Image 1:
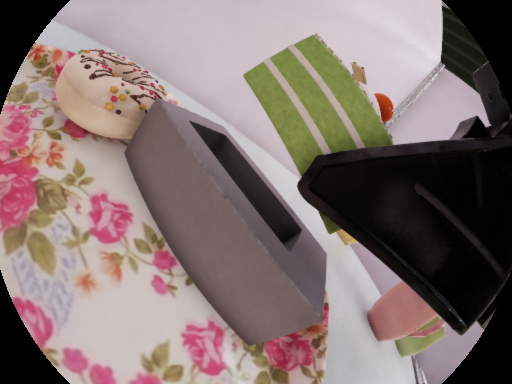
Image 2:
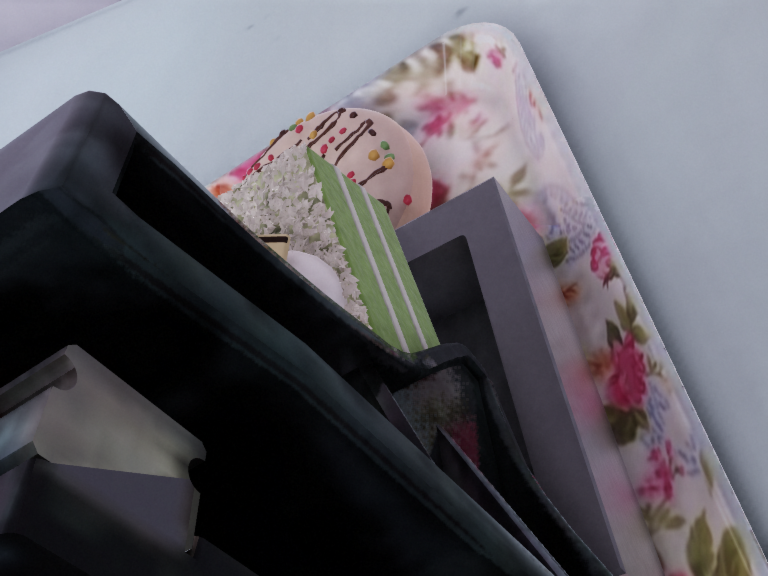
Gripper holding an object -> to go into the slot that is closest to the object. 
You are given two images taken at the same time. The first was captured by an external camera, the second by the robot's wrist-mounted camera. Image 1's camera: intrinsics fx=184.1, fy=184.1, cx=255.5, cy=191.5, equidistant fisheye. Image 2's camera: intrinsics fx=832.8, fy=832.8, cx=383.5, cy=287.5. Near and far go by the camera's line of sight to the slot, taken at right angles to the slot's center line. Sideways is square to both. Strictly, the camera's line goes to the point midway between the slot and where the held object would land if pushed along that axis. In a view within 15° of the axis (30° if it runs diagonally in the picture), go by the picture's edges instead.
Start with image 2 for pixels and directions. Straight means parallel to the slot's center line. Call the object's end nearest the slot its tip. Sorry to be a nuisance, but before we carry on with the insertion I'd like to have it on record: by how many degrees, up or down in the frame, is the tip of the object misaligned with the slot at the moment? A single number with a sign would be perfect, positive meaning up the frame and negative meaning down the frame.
+7°

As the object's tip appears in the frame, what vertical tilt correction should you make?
Tip tilted down

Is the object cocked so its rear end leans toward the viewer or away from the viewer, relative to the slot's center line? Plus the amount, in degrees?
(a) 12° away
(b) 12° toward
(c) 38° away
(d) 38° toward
b

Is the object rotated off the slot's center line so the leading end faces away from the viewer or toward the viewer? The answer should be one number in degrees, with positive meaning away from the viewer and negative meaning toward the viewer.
12

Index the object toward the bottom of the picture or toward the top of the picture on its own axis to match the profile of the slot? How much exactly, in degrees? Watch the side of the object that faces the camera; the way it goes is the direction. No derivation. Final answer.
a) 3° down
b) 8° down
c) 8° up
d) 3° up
a

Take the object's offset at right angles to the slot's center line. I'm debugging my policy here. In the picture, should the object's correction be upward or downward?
Upward

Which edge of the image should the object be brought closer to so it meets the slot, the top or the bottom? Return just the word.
top
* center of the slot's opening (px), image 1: (249, 178)
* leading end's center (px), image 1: (291, 151)
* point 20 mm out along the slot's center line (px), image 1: (283, 146)
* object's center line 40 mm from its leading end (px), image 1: (377, 105)
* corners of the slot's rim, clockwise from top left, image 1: (188, 120), (225, 134), (302, 230), (290, 253)
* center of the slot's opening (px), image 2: (435, 371)
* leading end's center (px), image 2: (376, 357)
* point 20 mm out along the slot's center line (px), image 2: (389, 334)
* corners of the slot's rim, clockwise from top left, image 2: (358, 287), (464, 232), (536, 481), (401, 533)
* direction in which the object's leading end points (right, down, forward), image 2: [0.46, 0.27, 0.84]
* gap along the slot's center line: 21.1 mm
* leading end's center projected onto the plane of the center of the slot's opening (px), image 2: (426, 394)
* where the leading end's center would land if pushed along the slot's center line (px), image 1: (252, 186)

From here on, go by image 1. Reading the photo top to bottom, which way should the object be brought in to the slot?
Toward the top

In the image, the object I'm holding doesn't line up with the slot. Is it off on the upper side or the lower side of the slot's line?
lower
